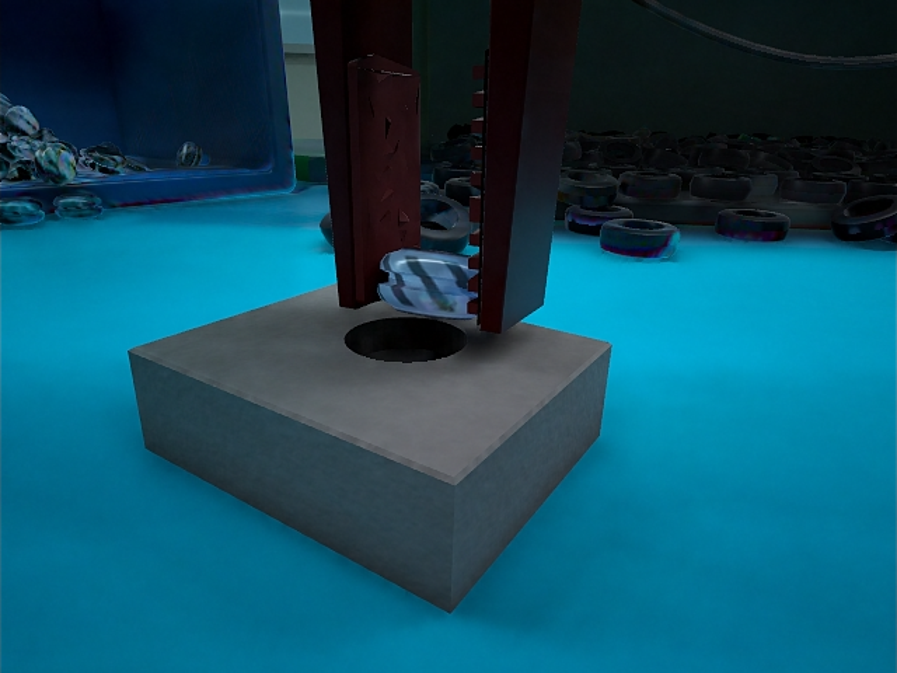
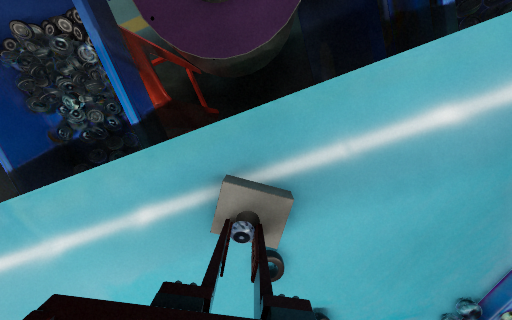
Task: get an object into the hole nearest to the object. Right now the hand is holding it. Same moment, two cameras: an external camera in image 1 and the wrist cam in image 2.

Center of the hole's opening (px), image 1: [406, 337]
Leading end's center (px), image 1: [433, 314]
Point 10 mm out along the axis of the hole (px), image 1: [406, 288]
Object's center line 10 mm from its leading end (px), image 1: [439, 263]
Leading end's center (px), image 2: [243, 227]
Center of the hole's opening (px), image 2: [247, 221]
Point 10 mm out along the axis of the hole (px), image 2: [247, 227]
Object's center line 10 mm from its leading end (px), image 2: [241, 236]
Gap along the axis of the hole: 4 mm
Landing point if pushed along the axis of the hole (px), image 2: [243, 224]
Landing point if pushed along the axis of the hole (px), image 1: [432, 335]
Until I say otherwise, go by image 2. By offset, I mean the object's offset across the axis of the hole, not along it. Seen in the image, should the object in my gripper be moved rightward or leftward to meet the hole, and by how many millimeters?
Rightward, 4 mm
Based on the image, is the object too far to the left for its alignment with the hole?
Yes
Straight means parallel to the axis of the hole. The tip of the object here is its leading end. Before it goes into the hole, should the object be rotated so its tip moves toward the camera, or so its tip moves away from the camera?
It should be rotated so its tip moves away from the camera.
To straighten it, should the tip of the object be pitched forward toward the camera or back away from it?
The tip should be pitched back away from the camera.
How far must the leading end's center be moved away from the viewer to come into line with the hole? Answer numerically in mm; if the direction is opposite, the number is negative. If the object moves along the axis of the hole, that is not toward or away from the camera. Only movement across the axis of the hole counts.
-4
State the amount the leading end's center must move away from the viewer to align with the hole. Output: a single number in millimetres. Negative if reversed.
-4
